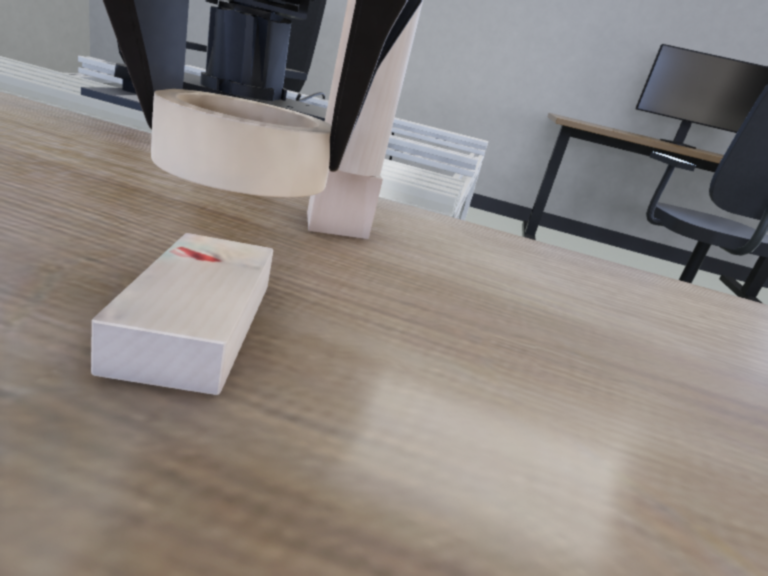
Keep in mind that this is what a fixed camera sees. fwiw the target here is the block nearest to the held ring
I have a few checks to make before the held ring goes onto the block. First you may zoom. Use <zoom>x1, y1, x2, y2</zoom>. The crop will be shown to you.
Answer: <zoom>0, 0, 440, 440</zoom>
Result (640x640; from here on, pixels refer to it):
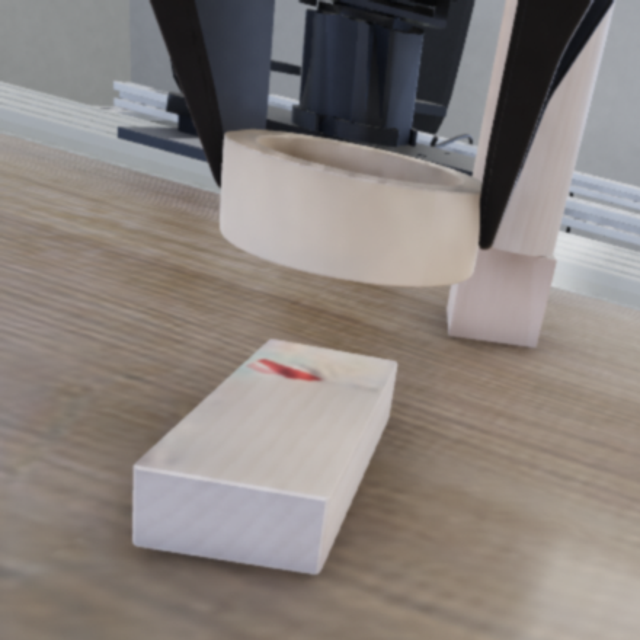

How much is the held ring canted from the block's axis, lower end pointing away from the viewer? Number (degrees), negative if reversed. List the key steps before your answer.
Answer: If it were straight, the held ring would be seen about 76° from end-on
It's seen about 77° from end-on
Its top leans 77 - 76 = 1° away from the viewer, so its lower end points toward the viewer
So: -1

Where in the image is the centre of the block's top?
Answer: (293, 401)

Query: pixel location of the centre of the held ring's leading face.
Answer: (353, 249)

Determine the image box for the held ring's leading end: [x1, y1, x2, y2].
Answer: [219, 216, 473, 288]

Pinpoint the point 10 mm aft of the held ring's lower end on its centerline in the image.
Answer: (360, 190)

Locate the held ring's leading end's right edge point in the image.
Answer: (472, 269)

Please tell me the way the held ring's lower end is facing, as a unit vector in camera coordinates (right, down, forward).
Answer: [-0.23, 0.89, 0.39]

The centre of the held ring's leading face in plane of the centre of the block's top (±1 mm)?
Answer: no

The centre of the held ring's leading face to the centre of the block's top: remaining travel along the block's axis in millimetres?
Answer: 30.7 mm

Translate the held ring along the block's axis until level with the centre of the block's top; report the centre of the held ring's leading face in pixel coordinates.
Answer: (336, 408)

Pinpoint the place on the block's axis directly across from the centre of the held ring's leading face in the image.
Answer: (305, 239)
